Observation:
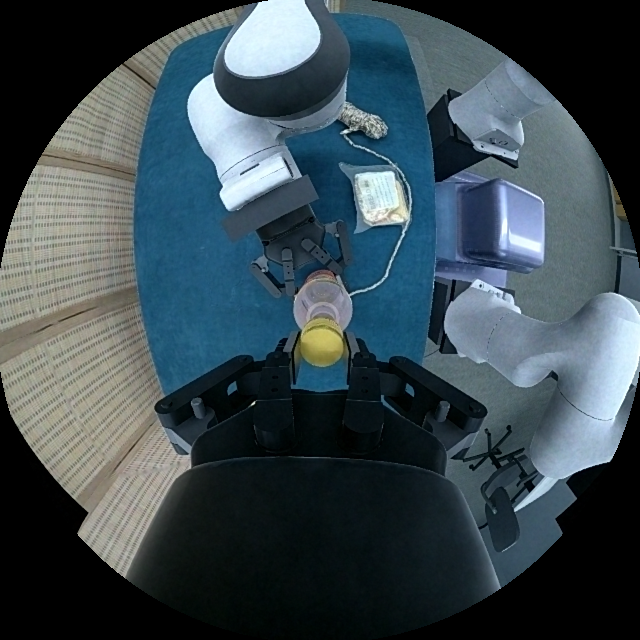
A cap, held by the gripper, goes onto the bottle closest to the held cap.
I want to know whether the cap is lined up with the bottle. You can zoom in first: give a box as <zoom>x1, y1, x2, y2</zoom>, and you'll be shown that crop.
<zoom>260, 270, 360, 370</zoom>
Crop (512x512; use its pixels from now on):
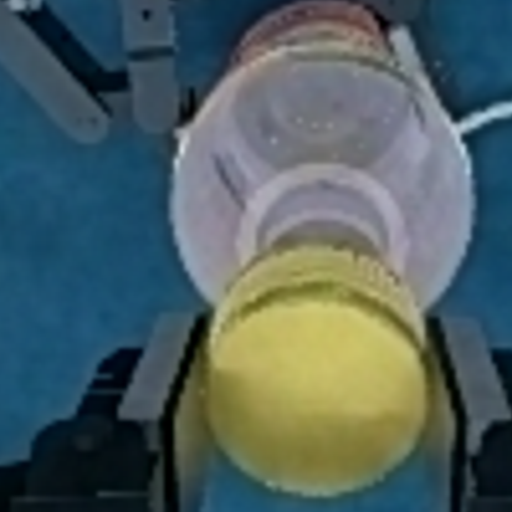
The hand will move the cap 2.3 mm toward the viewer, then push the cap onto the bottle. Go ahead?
Not yet. That move goes the wrong way. Shift the cap 2.3 mm away from the viewer. Then push it straight on.
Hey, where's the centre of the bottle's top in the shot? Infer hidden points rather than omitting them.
[322, 279]
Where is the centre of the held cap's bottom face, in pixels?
[317, 340]
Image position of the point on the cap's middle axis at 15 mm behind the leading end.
[317, 382]
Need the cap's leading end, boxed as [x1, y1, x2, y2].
[212, 239, 422, 435]
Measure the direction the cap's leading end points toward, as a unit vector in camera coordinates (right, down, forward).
[0.01, -0.30, 0.95]
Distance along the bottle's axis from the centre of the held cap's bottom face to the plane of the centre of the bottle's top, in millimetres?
Unclear from this far: probably 24 to 45 mm. A closer look would help.
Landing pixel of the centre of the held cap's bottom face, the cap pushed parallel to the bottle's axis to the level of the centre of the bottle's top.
[320, 266]
